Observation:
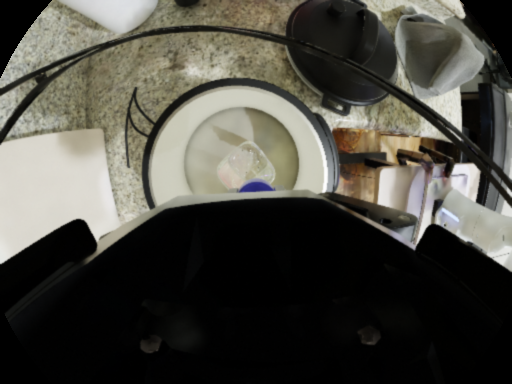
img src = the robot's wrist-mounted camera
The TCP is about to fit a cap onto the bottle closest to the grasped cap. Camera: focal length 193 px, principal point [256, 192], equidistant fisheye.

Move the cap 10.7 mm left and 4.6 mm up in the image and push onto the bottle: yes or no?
No. Swing the cap's tail end 4.9 degrees down in the image, pivoting on its leading end. Then make that move, and guide it straight on.

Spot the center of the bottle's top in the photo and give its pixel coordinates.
[244, 181]

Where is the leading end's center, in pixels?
[256, 197]

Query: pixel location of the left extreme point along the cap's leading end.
[237, 197]

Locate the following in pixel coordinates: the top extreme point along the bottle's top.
[244, 168]

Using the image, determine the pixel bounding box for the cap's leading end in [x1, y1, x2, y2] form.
[237, 178, 275, 215]

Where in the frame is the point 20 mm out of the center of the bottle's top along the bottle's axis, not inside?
[243, 187]

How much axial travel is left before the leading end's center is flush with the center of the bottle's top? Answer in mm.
Hard to tell from nearly end-on: probably 30 to 50 mm. A side view would settle it.

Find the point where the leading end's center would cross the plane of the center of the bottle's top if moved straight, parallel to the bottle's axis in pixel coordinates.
[255, 186]
